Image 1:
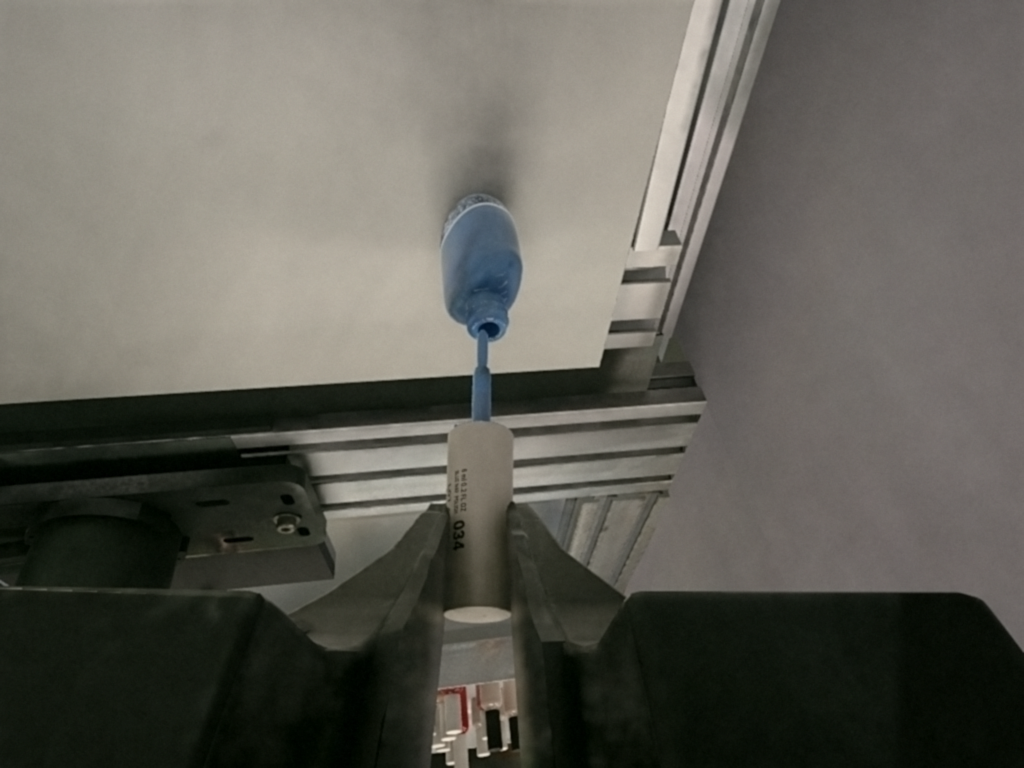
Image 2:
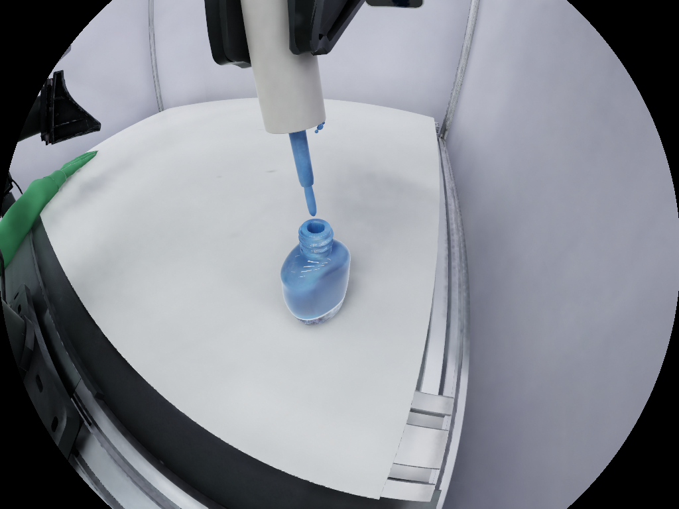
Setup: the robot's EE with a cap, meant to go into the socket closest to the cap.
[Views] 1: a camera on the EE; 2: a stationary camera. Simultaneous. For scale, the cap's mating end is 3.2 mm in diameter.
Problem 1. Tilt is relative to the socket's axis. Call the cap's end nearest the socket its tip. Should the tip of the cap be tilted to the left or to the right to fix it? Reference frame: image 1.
The tip should be tilted to the left.

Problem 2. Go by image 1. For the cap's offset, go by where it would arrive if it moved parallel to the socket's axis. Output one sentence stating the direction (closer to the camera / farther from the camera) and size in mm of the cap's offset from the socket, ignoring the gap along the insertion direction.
The cap is 3 mm closer to the camera.

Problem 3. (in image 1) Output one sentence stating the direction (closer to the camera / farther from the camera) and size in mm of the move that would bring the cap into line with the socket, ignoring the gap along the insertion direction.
Move it 3 mm farther from the camera.

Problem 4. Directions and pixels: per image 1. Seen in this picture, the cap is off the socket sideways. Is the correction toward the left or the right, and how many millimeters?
Toward the right, 2 mm

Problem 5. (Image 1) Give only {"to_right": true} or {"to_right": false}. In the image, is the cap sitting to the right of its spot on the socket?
{"to_right": false}

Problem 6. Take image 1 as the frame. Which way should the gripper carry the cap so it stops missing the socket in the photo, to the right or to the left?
It should carry it to the right.

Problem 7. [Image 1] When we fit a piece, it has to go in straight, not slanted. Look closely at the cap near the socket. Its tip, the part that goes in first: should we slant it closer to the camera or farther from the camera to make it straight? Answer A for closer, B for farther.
B

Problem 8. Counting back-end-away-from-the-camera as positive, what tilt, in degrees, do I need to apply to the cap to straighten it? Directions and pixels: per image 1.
-7 degrees

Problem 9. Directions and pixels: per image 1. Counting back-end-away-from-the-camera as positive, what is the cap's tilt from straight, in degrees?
7 degrees
